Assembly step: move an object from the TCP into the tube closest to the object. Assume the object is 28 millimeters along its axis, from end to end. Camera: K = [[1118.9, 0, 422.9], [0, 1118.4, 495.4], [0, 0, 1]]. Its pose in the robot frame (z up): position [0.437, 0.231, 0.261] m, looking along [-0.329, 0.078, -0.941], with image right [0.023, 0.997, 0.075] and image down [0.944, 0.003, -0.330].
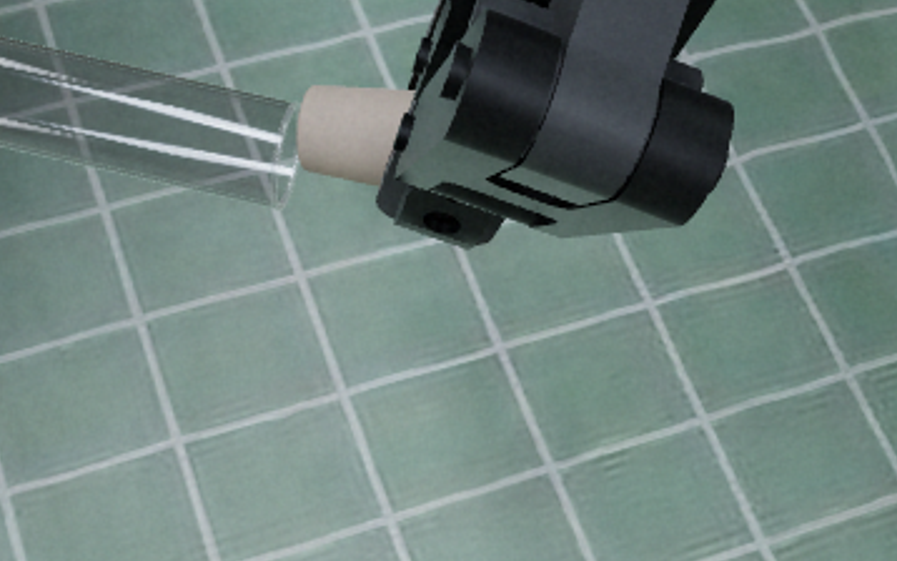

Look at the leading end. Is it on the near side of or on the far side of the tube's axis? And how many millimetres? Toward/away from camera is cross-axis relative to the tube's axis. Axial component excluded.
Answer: Unclear from this view: probably between 0.0 mm and 10.0 mm to the far side. A closer look or another angle would help.
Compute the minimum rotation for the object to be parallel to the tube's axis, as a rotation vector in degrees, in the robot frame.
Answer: [-8, 2, 0]
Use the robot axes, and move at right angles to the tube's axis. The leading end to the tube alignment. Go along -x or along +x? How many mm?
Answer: +x, 6.4 mm
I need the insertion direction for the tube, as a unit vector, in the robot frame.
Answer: [-0.24, -0.97, -0.01]
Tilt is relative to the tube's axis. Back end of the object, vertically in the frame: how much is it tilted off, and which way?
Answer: 5°, up
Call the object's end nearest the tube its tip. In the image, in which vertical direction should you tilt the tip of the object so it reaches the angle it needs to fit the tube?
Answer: Up
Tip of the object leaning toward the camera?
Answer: No
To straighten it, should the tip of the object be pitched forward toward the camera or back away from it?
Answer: The tip should be pitched forward toward the camera.
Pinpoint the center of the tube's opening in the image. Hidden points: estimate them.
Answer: (290, 157)
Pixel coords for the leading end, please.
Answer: (308, 128)
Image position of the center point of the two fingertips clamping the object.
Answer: (457, 139)
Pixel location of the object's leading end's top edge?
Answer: (313, 84)
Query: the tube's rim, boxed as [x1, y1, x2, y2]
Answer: [278, 109, 302, 204]
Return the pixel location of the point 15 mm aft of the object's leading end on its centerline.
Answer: (386, 138)
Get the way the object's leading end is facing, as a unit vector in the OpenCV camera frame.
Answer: [-0.97, -0.18, 0.15]
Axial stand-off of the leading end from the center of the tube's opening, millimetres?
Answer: 1.7 mm
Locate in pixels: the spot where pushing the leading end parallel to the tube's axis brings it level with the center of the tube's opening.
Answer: (299, 126)
